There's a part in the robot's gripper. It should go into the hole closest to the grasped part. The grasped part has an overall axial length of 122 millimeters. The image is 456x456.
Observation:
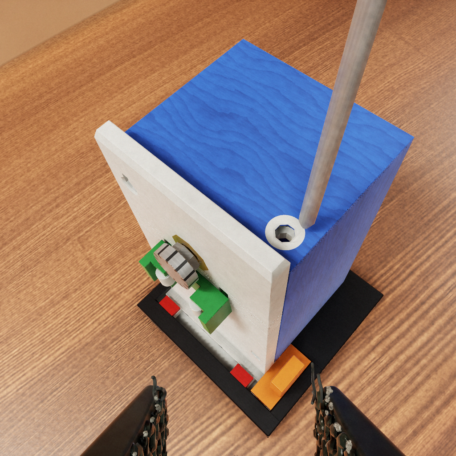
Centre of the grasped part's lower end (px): (304, 226)
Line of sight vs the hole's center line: 28 degrees
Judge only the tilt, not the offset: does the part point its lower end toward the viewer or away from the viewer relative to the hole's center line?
Toward
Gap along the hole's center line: 4.9 mm
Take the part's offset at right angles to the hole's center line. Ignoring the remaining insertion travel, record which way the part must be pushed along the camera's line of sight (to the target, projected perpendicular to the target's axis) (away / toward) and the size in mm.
Toward, 2.0 mm
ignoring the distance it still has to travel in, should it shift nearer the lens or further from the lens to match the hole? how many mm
nearer the lens, 2.0 mm
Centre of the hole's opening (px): (285, 232)
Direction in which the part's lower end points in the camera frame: [-0.03, 0.58, 0.82]
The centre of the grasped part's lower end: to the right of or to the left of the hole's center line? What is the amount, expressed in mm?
8.3 mm right
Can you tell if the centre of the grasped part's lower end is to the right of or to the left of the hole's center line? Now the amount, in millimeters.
8.3 mm right
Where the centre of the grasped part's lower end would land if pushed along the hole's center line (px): (303, 231)
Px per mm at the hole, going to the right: 2.2
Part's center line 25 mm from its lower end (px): (315, 189)
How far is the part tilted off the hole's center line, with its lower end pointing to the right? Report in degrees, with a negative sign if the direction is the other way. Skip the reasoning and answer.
-3
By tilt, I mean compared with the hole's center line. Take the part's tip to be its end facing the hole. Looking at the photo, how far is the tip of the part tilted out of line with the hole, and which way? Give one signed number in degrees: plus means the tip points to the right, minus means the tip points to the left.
-3°
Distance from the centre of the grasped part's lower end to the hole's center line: 8.5 mm
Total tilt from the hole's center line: 9 degrees
